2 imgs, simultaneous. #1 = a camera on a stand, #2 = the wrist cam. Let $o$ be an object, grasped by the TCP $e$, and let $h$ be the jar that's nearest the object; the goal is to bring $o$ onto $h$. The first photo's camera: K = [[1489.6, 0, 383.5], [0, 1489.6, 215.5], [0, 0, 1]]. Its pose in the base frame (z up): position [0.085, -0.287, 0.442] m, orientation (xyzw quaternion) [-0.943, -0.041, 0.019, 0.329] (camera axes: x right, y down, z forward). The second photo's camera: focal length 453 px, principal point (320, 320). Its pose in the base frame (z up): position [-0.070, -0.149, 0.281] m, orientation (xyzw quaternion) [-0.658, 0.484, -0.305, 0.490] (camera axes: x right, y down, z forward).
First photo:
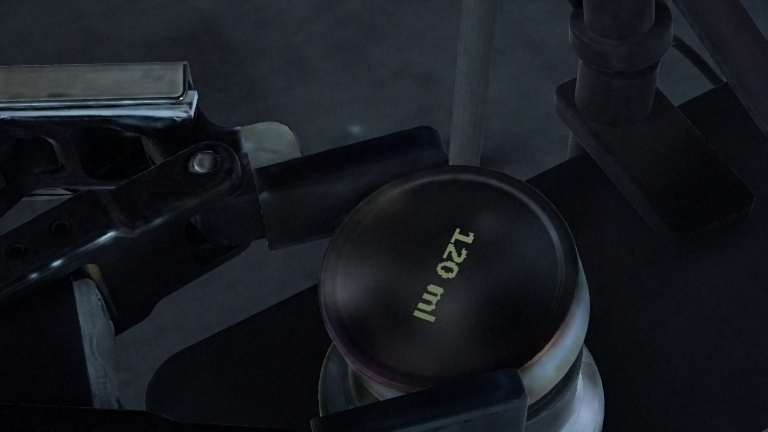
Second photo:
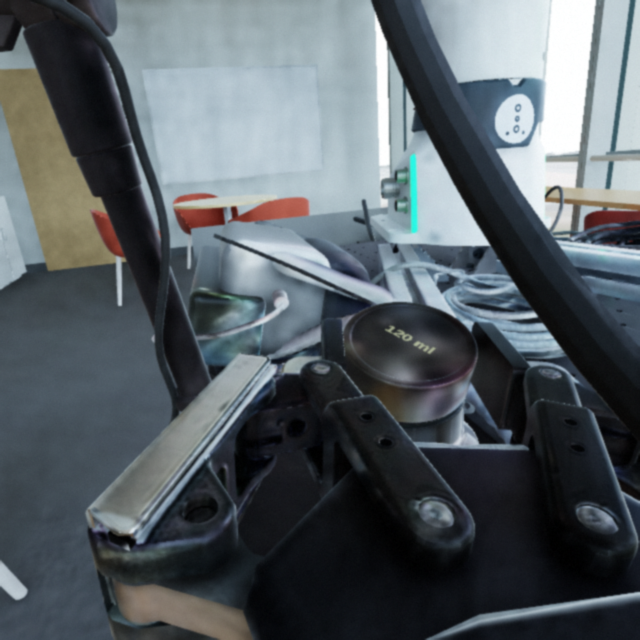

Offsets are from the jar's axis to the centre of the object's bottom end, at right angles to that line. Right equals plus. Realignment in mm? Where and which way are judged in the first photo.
1 mm
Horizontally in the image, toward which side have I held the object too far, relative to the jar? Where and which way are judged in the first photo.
The left.
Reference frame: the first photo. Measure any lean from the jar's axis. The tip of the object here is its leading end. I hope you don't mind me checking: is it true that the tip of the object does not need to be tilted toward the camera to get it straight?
No
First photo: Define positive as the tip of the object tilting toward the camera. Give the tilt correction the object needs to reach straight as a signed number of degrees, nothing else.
11
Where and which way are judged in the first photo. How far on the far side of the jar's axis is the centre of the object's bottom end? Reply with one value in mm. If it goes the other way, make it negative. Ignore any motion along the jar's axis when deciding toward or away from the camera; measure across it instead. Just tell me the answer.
0
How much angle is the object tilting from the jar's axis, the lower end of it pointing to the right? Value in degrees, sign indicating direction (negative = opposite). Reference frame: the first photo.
13
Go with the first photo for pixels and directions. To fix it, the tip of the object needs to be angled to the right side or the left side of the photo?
It needs to be angled to the left side.
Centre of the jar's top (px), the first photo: (465, 334)
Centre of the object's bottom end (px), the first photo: (462, 310)
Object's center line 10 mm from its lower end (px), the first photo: (452, 289)
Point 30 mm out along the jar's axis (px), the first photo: (470, 243)
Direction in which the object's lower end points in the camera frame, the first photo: [0.25, 0.46, 0.85]
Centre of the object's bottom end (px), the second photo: (403, 373)
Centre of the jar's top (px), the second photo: (402, 393)
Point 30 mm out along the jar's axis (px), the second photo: (401, 319)
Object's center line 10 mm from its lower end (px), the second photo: (407, 352)
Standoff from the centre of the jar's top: 9 mm
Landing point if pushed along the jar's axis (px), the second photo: (403, 394)
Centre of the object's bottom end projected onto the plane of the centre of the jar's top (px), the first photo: (461, 335)
